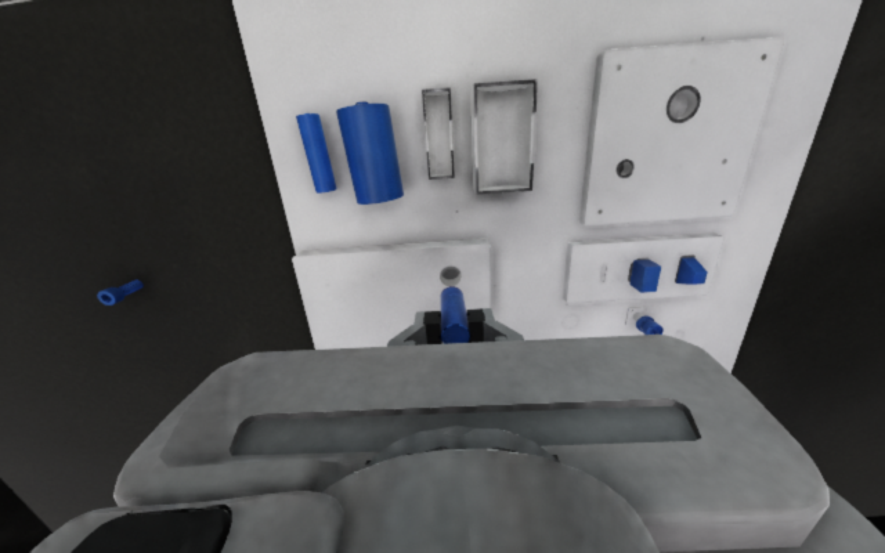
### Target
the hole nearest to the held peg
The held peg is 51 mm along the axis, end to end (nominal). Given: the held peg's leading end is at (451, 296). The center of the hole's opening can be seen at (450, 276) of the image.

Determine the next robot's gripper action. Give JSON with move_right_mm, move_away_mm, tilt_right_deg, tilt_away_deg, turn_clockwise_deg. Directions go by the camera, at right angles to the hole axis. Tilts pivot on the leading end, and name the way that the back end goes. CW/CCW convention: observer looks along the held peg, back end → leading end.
{"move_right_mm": 0.3, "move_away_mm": -2.1, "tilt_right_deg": 0, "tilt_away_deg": 1, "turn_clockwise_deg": 0}
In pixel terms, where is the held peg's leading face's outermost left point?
(440, 297)
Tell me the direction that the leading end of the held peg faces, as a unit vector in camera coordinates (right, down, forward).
[-0.01, -0.37, 0.93]
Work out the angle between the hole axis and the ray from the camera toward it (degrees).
23
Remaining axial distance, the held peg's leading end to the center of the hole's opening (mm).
Hard to tell from this far: probably 24 to 50 mm. A closer look would help.
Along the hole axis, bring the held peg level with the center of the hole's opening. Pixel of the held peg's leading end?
(450, 278)
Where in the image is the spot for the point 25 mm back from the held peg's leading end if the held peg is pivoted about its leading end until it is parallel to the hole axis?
(453, 314)
